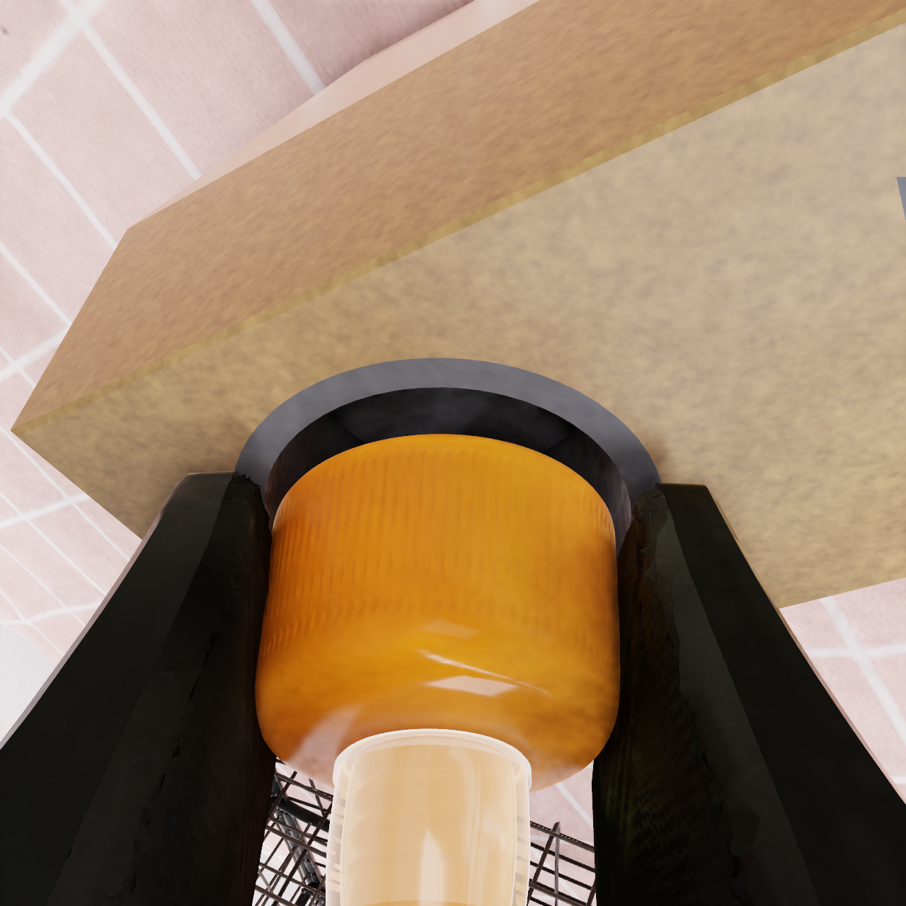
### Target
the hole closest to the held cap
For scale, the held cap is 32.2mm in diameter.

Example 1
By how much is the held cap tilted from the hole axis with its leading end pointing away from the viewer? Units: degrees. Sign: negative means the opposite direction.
-4
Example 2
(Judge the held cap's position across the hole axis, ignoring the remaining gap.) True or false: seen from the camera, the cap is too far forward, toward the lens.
True
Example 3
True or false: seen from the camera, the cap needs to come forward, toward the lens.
False
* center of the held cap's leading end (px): (444, 537)
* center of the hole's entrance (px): (446, 525)
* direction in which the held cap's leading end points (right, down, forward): [0.04, -0.75, 0.66]
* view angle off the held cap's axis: 54°
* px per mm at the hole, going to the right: 9.8
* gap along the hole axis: 4.4 mm
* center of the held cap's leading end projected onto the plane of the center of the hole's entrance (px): (446, 503)
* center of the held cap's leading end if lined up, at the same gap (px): (444, 559)
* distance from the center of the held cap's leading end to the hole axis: 3.4 mm
